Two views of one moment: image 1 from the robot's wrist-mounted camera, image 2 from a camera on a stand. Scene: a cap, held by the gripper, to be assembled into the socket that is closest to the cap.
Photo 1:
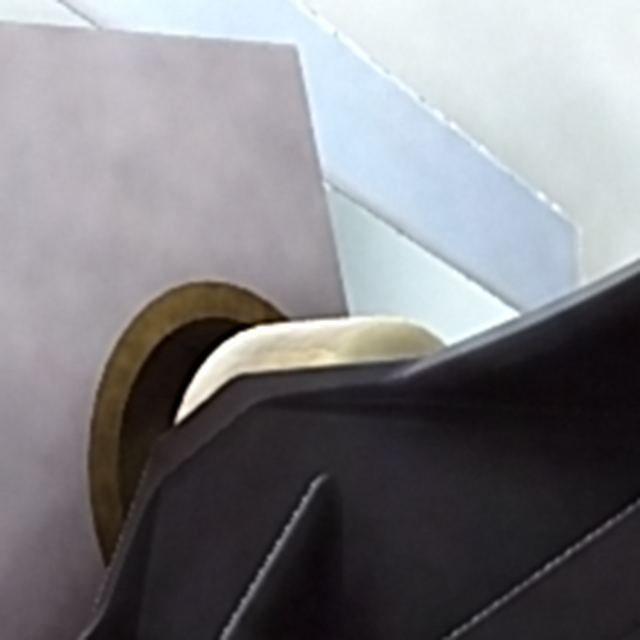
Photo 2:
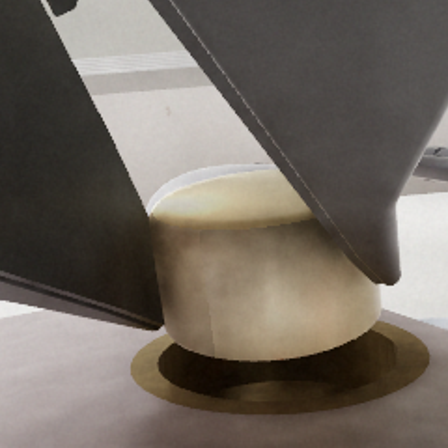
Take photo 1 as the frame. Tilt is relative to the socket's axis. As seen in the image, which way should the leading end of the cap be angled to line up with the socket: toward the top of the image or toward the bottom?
bottom

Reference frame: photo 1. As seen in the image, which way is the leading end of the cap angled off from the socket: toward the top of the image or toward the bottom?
top

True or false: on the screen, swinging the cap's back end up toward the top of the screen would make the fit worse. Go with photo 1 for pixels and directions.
False

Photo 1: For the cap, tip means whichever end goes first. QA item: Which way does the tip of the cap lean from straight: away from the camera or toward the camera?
The tip leans 5° away from the camera.

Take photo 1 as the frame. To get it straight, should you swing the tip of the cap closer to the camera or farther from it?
closer
